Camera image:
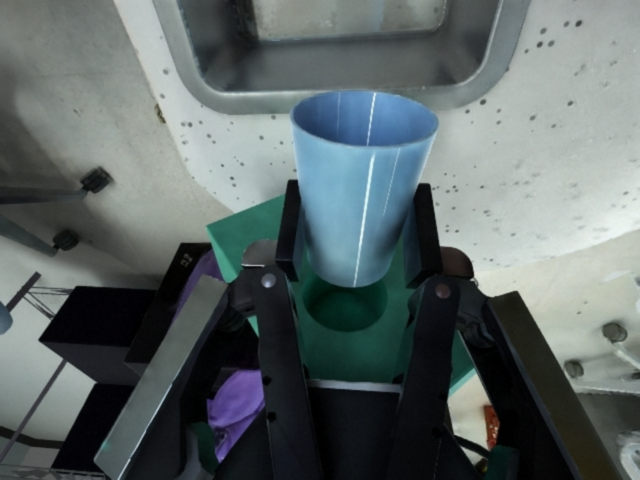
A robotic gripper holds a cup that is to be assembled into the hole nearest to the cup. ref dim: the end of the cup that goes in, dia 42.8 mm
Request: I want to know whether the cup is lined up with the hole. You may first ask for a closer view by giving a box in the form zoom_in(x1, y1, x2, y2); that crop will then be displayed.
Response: zoom_in(200, 70, 540, 410)
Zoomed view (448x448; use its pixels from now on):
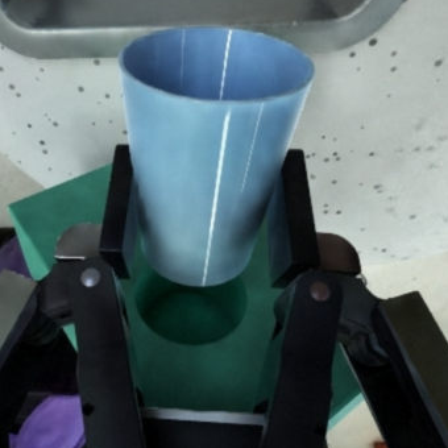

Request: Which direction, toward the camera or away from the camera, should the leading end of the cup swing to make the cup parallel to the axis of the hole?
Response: away

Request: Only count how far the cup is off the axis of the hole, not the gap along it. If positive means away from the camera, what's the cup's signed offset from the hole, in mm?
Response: +3 mm

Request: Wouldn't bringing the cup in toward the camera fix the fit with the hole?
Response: Yes
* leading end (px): [195, 246]
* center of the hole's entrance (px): [190, 293]
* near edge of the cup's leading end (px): [190, 287]
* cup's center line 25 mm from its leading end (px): [201, 189]
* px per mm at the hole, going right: 2.6
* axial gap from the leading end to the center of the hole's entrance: 25 mm
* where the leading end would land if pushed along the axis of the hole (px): [190, 286]
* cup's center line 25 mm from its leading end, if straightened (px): [202, 194]
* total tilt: 5 deg
